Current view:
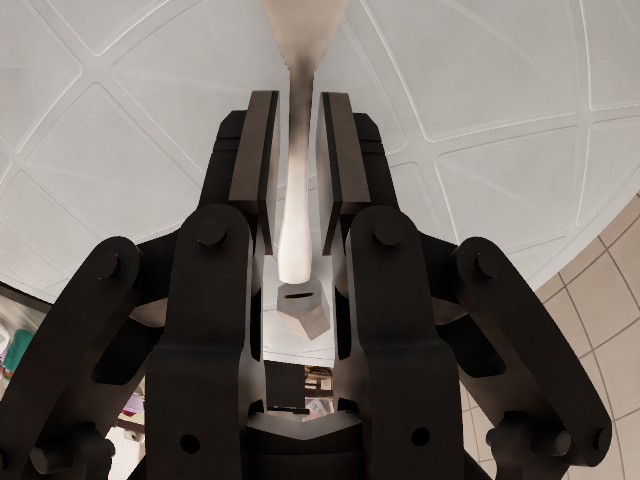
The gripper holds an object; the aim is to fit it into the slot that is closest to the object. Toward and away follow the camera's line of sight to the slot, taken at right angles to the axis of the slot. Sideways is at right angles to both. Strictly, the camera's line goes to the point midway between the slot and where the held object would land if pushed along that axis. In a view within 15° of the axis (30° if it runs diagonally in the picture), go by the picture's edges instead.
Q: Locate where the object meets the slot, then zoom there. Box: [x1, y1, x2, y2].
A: [220, 180, 360, 320]
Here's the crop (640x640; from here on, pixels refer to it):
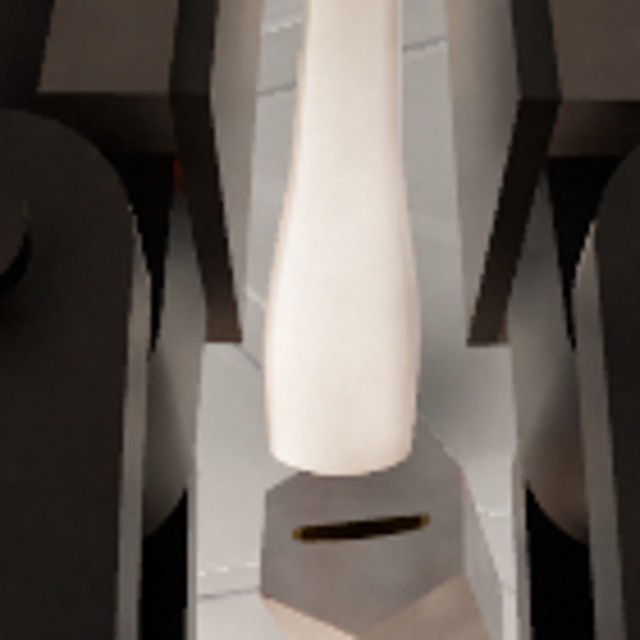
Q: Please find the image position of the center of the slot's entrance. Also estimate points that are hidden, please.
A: [360, 529]
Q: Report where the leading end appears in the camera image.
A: [341, 470]
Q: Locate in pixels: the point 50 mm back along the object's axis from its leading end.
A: [336, 237]
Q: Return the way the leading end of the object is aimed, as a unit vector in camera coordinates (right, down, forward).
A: [-0.07, 0.55, 0.84]
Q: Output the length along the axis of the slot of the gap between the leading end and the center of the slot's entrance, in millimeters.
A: 21 mm
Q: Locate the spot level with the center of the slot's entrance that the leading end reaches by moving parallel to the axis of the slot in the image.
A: [379, 553]
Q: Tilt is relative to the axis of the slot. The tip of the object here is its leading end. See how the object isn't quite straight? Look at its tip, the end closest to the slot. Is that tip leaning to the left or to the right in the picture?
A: Left
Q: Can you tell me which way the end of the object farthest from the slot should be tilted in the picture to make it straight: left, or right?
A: Left
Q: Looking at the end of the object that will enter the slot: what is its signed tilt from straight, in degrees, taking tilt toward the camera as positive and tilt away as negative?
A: -13.5°
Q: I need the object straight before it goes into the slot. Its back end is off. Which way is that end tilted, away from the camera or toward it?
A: Toward the camera.
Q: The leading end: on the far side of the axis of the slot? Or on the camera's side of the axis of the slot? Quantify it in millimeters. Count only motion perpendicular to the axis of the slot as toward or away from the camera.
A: camera's side, 5 mm
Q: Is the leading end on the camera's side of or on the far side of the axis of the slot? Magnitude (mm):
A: camera's side, 5 mm
